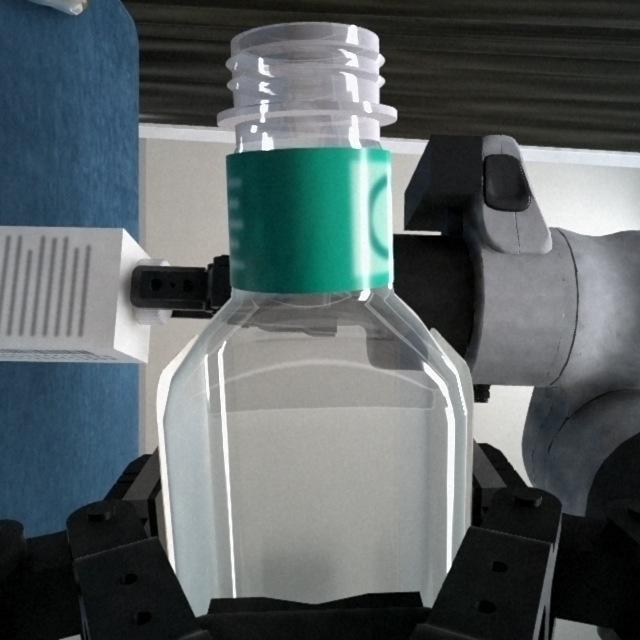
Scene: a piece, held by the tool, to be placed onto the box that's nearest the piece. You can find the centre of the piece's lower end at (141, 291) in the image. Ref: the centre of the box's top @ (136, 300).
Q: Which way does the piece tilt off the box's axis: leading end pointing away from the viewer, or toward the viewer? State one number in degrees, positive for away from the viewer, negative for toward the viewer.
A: +1

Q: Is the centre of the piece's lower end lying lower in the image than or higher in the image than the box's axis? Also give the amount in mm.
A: 5.1 mm higher

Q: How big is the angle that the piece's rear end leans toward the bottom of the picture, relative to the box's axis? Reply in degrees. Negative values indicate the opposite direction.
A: 0
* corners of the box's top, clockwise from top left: (123, 227), (154, 262), (147, 363), (113, 348)
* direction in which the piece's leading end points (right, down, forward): [-1.00, -0.02, 0.00]
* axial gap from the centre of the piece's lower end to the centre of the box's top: 2.6 mm
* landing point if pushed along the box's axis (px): (136, 291)
